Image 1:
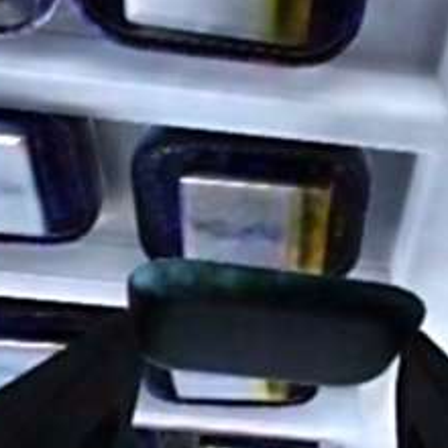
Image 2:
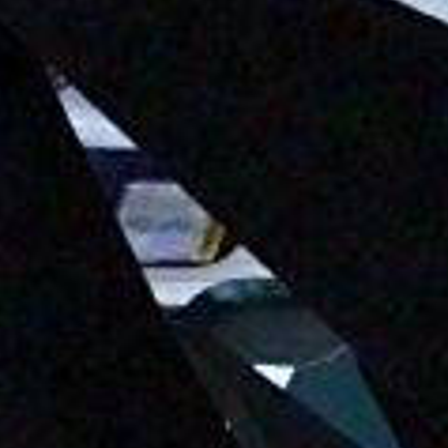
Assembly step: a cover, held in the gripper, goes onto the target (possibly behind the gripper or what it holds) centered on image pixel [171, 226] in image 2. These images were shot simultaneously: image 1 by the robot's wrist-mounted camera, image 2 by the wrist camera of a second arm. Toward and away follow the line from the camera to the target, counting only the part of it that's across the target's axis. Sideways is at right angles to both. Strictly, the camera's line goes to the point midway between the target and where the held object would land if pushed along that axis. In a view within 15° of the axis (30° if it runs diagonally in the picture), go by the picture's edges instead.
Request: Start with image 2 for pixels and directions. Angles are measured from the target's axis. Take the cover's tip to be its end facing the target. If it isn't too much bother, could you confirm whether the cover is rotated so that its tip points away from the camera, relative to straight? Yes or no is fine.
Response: No
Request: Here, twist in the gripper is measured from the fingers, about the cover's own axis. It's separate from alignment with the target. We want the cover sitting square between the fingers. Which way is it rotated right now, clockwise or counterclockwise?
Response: Right now it's rotated clockwise, by 8°.
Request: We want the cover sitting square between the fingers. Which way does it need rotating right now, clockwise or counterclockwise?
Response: It needs rotating counterclockwise, by 8°.
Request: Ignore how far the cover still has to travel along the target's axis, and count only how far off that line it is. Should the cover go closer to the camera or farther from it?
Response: Farther
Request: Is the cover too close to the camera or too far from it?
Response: Too close
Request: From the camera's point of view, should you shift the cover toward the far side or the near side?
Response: The far side
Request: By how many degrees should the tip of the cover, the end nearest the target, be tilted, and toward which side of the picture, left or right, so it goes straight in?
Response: 8° to the left
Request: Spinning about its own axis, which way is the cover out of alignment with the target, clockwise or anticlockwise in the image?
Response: It's out clockwise.
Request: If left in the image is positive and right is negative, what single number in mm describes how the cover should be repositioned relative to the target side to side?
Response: +8.5 mm
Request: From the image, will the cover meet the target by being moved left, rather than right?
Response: Yes
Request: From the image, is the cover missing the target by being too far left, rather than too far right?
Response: No
